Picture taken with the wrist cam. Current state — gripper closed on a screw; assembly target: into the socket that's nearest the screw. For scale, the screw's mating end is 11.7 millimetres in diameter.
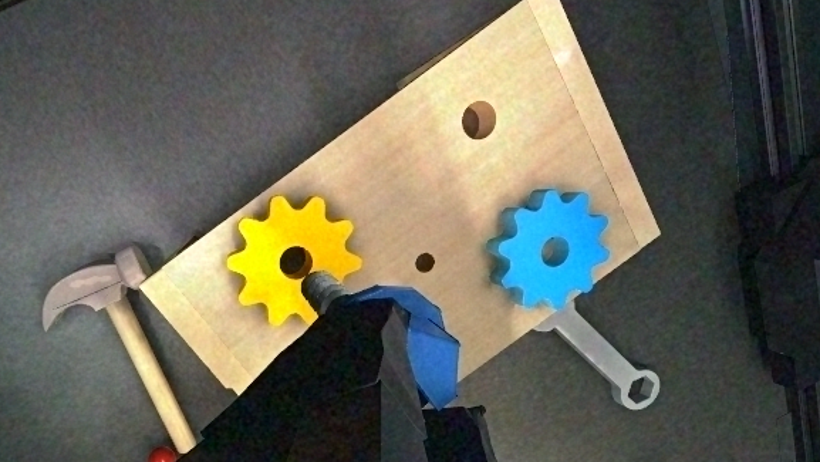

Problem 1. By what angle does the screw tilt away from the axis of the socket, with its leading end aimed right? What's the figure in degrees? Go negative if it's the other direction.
-7

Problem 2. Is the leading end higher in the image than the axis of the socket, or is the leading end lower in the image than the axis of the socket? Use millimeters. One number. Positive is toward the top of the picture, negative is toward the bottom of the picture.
-2.8

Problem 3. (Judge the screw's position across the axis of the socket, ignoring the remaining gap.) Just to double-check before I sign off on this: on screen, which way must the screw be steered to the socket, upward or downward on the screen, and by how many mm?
Upward, 2.8 mm

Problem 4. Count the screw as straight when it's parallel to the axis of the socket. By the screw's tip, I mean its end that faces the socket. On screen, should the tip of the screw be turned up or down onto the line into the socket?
down
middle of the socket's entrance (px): [296, 263]
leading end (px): [315, 285]
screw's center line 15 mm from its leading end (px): [332, 304]
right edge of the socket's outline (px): [312, 262]

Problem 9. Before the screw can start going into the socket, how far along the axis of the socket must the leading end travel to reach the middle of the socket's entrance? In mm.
Unclear when looking along the axis: about 23 to 41 mm. A look from the side would settle it.
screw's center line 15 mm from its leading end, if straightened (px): [326, 297]
